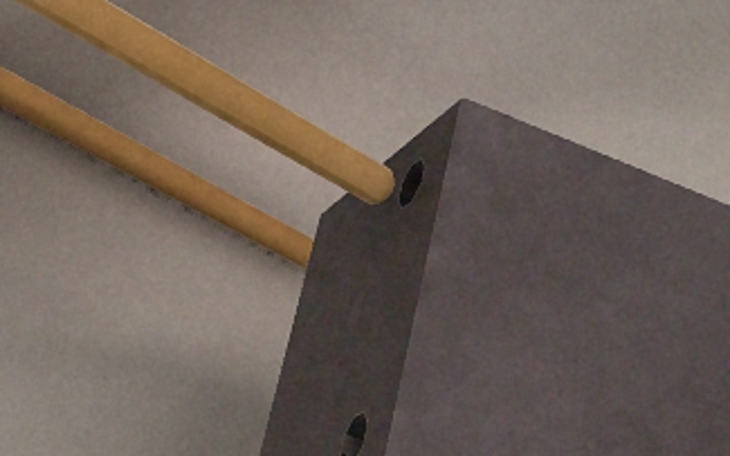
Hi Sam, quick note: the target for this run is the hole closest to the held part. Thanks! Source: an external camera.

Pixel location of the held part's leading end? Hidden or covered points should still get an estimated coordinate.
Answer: (388, 191)
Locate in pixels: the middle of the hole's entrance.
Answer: (411, 183)
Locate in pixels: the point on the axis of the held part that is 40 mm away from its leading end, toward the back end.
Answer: (100, 23)
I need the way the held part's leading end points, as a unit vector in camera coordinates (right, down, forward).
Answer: [0.86, 0.50, 0.04]
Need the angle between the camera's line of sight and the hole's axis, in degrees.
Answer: 72°
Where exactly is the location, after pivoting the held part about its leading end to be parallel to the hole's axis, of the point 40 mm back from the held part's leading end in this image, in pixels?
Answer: (78, 67)
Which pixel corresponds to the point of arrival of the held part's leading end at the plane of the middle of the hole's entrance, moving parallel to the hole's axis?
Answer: (411, 200)
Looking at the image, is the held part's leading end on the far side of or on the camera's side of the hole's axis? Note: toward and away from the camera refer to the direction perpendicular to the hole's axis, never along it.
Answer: Camera's side
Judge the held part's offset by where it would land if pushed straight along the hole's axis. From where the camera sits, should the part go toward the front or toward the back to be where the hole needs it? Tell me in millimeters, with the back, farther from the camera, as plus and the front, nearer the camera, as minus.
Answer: +2.4 mm
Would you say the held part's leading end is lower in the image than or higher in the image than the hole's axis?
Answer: Lower
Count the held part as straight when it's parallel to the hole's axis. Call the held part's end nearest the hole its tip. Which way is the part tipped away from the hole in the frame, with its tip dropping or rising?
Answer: dropping
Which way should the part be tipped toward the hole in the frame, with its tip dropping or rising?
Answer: rising
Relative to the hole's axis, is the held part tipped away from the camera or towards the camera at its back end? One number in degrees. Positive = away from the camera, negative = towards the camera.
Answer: 1
